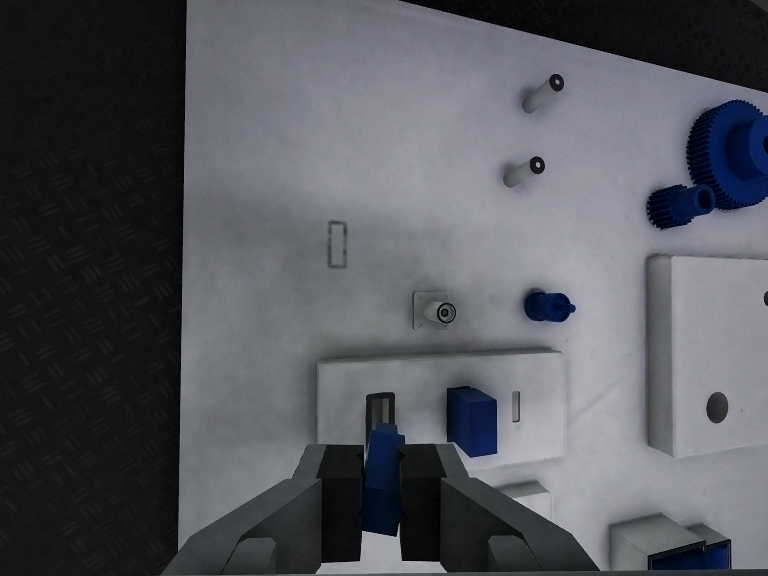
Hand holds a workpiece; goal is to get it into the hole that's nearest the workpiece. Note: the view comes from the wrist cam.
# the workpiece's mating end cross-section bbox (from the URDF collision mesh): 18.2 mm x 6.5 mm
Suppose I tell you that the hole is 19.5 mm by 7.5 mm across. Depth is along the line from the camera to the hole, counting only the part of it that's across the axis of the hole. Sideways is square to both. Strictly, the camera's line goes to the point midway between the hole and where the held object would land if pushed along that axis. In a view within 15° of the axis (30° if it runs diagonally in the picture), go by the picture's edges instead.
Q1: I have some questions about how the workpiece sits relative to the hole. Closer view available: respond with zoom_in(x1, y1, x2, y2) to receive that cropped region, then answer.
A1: zoom_in(290, 340, 480, 530)
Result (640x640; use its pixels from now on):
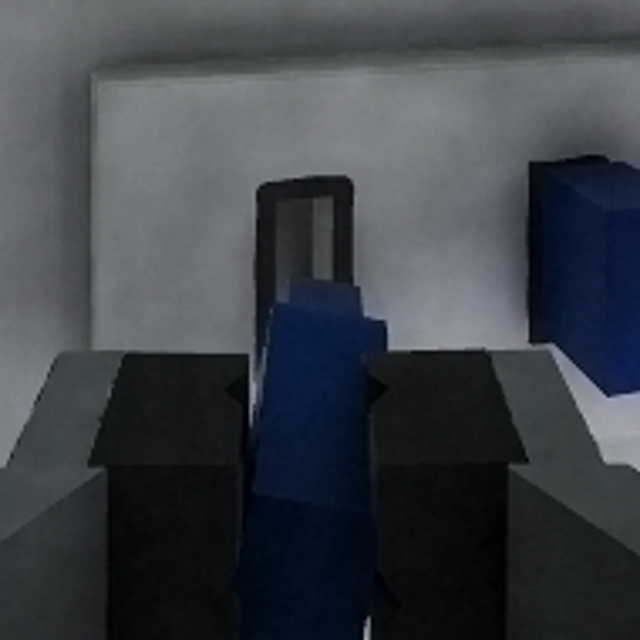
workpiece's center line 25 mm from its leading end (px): (305, 568)
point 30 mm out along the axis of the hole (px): (381, 409)
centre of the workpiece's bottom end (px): (307, 380)
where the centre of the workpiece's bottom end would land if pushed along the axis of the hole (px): (244, 249)
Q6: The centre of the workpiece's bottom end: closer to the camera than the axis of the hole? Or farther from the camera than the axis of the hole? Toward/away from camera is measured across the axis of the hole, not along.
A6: closer
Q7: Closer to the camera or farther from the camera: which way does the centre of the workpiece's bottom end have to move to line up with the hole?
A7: farther
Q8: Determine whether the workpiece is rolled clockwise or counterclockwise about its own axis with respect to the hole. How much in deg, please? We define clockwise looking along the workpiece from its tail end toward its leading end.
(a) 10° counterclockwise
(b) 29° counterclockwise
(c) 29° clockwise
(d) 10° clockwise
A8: d
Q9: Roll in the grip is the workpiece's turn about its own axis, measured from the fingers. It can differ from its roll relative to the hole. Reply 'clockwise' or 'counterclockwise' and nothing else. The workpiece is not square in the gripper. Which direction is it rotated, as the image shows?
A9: clockwise
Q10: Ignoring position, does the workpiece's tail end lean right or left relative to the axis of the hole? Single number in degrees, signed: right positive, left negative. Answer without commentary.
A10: -12
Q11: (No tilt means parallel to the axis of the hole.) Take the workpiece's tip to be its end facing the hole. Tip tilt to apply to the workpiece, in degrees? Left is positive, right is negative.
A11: +12°
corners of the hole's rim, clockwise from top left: (275, 200), (334, 195), (334, 356), (274, 363)
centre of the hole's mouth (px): (304, 278)
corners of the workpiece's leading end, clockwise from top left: (290, 273), (360, 286), (325, 488), (254, 475)
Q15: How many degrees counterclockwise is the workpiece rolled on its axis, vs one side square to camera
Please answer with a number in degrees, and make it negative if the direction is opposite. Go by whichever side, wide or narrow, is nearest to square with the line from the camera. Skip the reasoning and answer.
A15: -9
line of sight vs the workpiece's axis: 26°
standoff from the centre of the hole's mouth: 31.2 mm
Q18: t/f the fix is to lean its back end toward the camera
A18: false
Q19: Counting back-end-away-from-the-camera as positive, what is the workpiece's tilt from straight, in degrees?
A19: -8 degrees
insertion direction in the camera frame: [-0.25, 0.01, 0.97]
